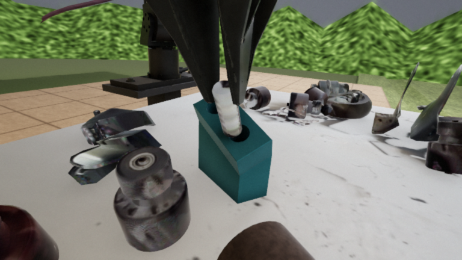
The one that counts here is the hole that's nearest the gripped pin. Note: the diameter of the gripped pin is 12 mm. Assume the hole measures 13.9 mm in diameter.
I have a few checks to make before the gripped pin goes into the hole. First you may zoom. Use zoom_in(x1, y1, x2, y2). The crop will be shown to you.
zoom_in(180, 80, 280, 180)
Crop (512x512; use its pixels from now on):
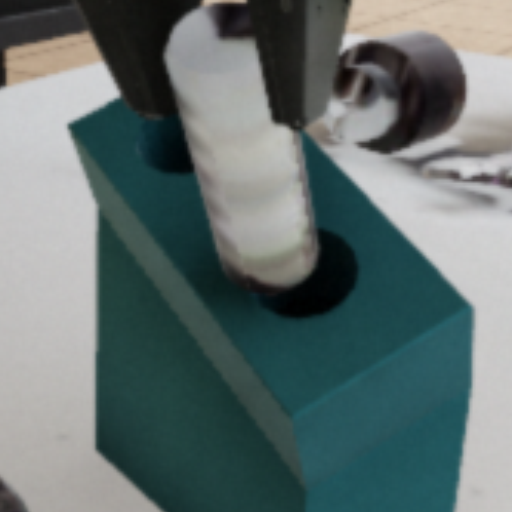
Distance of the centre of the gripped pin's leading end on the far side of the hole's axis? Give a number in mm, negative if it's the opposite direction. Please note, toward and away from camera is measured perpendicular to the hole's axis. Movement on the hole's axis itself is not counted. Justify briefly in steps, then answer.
Leading end at (271, 260), hole at (301, 271)
Gap along the axis ≈ 1.1 mm
Pushed straight in, it lands at (272, 265)
Its miss has a component of 10.9 px farther from the camera
Scale that way ≈ 6.43 px/mm
Offset = 10.9 / 6.43 = 1.7 mm
Answer: 1.7
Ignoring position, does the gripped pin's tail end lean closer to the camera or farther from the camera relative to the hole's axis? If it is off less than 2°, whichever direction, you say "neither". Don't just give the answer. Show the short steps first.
Leading end at (271, 260)
30 mm back along its center line: (233, 90)
If it were straight, that would be at (236, 87)
The difference has a component of 2.8 px closer to the camera
At about 6.76 px/mm, that's 2.8 / 6.76 = 0.4 mm
Its tail end leans asin(0.4 / 30) = 1° that way, so its leading end points farther from the camera
Answer: neither
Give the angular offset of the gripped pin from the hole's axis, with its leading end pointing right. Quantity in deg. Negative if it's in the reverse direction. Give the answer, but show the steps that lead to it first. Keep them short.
Leading end at (271, 260)
30 mm back along its center line: (233, 90)
If it were straight, that would be at (236, 87)
The difference has a component of 3.9 px left
At about 9.65 px/mm, that's 3.9 / 9.65 = 0.4 mm
Its tail end leans asin(0.4 / 30) = 1° that way, so its leading end points right
Answer: 1
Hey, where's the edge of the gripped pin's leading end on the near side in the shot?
(278, 300)
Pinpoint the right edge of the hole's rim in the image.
(358, 261)
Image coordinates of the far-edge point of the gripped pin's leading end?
(264, 222)
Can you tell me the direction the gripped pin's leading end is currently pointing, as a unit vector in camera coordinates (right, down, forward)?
[0.14, 0.59, 0.80]
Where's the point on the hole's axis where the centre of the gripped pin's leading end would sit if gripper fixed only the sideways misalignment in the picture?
(300, 266)
